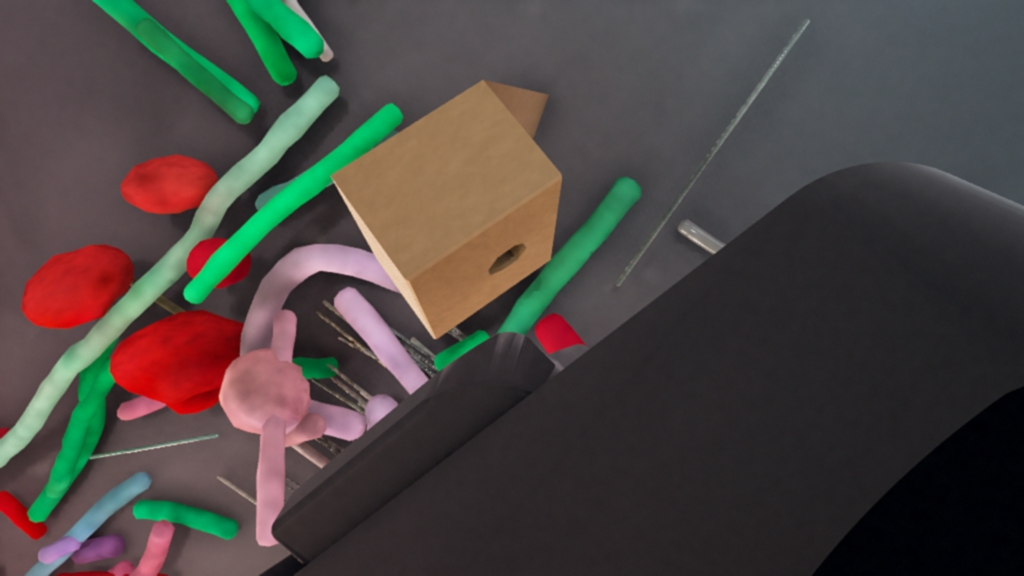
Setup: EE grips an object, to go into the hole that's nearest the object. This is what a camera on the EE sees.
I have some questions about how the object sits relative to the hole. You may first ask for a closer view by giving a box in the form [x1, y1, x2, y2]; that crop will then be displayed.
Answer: [420, 180, 610, 370]
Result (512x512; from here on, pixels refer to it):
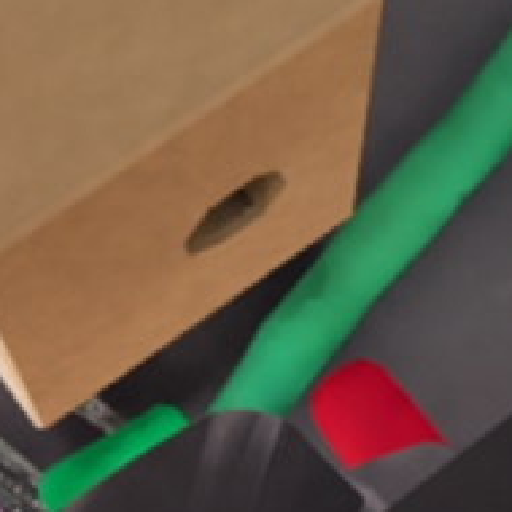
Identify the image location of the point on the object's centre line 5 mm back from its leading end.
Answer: (375, 434)
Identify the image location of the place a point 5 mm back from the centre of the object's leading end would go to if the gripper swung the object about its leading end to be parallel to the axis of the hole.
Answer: (378, 434)
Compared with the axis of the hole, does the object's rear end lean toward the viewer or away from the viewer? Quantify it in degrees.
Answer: Toward, 6°
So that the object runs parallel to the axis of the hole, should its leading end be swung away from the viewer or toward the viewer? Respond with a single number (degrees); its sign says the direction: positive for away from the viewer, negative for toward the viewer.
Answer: -6
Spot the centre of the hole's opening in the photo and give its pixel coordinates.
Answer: (235, 212)
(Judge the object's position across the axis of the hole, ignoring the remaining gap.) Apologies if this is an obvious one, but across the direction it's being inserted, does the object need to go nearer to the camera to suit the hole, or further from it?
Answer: further
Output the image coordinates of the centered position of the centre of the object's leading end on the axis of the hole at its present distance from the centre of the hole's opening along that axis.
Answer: (358, 370)
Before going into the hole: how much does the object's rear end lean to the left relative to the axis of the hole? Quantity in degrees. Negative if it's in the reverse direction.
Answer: +2
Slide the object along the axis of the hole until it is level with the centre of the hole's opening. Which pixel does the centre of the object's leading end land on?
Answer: (207, 212)
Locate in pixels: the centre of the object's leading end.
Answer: (332, 375)
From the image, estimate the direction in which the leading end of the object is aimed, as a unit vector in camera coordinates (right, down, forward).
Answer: [-0.54, -0.77, 0.34]
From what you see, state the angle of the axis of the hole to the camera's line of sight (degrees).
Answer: 74°
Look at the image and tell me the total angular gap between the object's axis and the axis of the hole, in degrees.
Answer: 6°
